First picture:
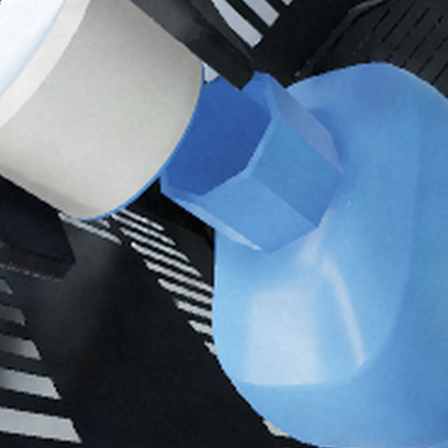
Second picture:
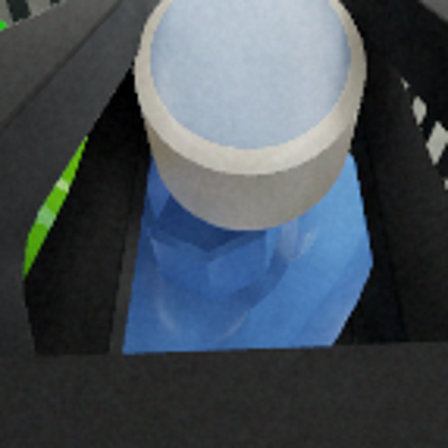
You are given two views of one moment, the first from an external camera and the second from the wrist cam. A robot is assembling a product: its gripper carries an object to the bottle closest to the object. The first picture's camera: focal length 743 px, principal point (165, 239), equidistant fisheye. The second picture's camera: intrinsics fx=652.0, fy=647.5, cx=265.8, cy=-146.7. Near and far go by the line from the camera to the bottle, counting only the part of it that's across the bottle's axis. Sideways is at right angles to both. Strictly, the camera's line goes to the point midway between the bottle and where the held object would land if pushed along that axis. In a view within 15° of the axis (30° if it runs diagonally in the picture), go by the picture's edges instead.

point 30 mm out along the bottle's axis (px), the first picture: (68, 20)
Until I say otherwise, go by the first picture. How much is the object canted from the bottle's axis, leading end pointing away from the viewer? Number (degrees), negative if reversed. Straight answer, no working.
-3
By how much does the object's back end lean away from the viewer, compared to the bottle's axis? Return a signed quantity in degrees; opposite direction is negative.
3
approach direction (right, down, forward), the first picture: [0.66, 0.40, 0.63]
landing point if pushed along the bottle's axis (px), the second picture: (251, 166)
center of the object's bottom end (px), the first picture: (126, 125)
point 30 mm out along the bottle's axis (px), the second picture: (200, 76)
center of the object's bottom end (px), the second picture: (250, 124)
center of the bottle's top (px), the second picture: (210, 178)
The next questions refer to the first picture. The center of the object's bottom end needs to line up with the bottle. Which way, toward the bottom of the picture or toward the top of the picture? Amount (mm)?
up, 6.8 mm
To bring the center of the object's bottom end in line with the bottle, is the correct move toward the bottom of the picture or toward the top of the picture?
up
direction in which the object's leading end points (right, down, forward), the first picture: [0.68, 0.43, 0.59]
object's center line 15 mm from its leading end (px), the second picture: (250, 74)
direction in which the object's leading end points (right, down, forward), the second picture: [-0.01, 0.73, 0.68]
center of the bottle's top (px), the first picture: (214, 133)
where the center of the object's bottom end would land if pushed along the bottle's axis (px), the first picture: (190, 171)
